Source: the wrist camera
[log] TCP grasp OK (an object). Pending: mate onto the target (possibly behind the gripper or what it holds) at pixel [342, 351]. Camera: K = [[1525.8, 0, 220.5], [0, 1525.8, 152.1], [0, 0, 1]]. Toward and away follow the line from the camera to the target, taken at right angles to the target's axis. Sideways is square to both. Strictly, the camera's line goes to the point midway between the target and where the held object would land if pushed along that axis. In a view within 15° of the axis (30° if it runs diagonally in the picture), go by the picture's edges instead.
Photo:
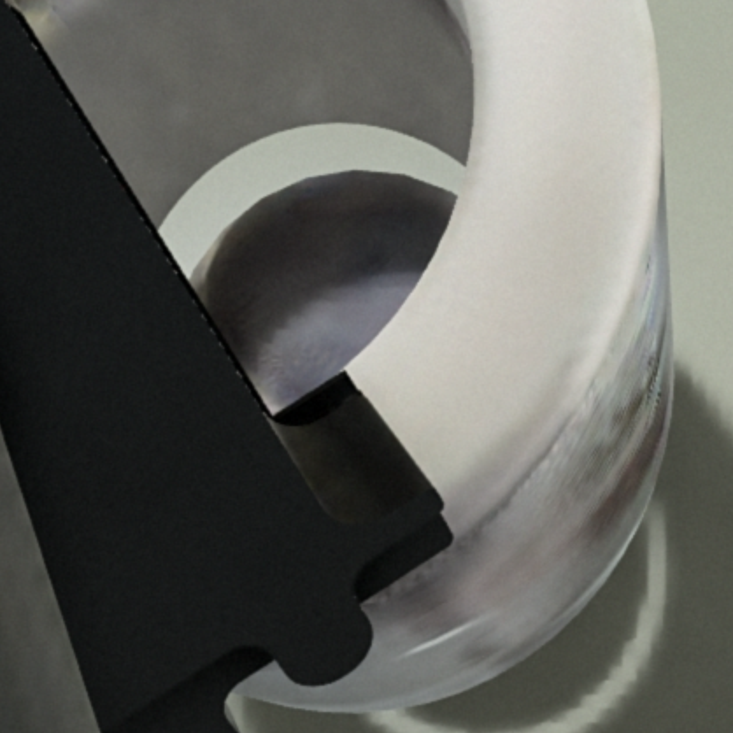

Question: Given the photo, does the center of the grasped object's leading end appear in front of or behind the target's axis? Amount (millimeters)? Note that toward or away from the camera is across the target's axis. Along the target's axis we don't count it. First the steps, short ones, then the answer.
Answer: Leading end at [331, 336], target at [342, 351]
Gap along the axis ≈ 3.4 mm
Pushed straight on, it lands at [335, 342]
Its miss has a component of 11.4 px away from the viewer
Scale that way ≈ 5.5 px/mm
Offset = 11.4 / 5.5 = 2.1 mm
So: 2.1 mm behind
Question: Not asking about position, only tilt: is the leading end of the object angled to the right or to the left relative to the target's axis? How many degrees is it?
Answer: 1 degree right
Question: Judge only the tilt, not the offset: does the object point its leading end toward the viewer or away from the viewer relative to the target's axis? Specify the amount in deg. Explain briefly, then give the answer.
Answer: Leading end at [331, 336]
50 mm back along its center line: [266, 239]
If it were straight, that would be at [269, 233]
The difference has a component of 4.0 px toward the viewer
At about 6.39 px/mm, that's 4.0 / 6.39 = 0.6 mm
Its rear end leans asin(0.6 / 50) = 1° that way, so its leading end points away from the viewer
So: 1 degree away
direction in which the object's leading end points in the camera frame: [0.25, 0.38, 0.89]
